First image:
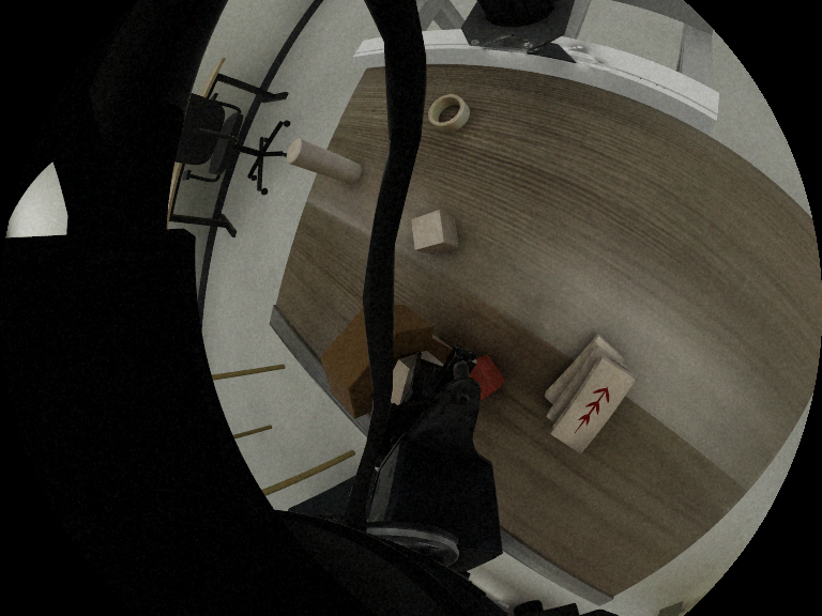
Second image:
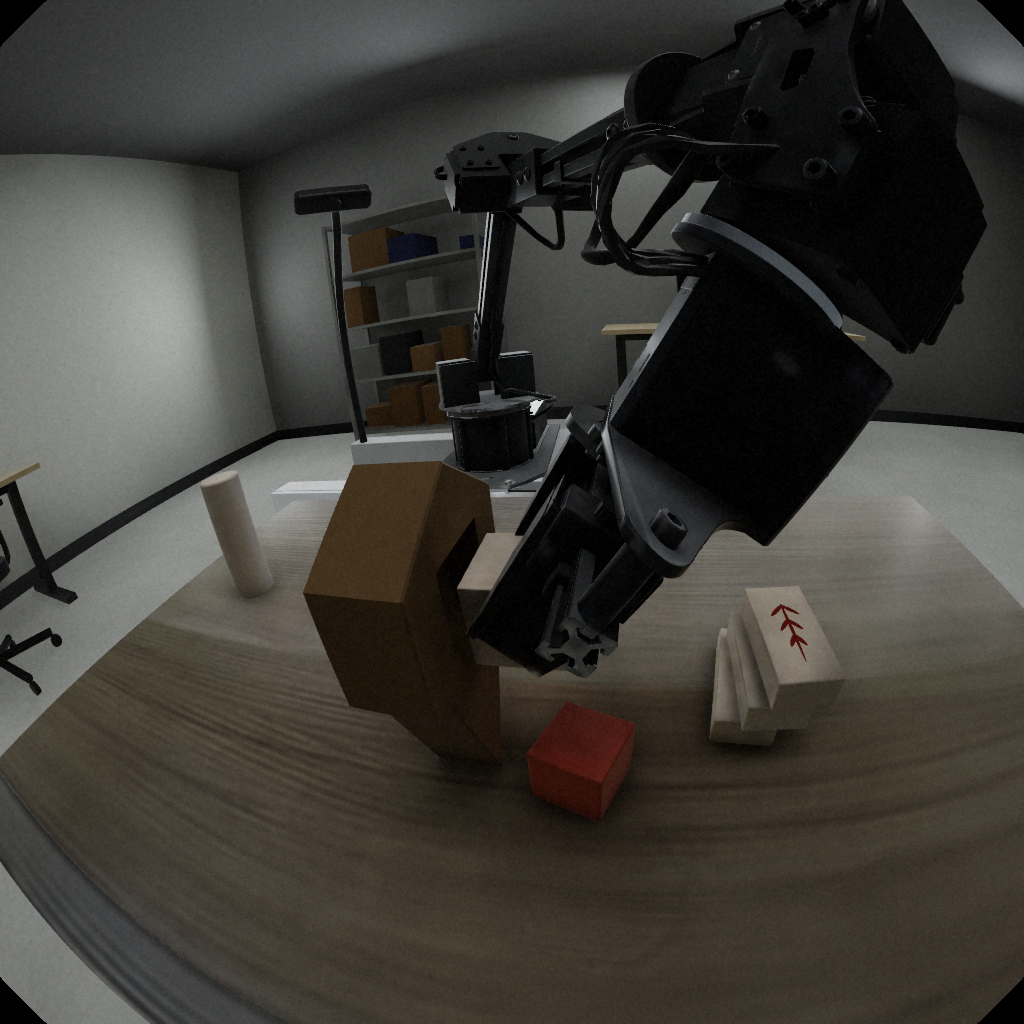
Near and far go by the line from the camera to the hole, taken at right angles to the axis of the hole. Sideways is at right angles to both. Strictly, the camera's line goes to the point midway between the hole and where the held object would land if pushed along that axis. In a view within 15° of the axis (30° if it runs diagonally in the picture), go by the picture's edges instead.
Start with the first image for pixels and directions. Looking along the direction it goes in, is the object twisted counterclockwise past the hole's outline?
Yes.
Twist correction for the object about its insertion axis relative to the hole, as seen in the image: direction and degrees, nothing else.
clockwise 3.1°
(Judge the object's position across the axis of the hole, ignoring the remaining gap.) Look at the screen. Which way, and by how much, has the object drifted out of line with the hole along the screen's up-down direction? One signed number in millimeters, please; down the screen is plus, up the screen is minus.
-5.4 mm
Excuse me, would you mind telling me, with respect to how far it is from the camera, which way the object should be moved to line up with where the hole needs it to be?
Nearer the camera
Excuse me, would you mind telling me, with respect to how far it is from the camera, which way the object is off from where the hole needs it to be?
Too far from the camera
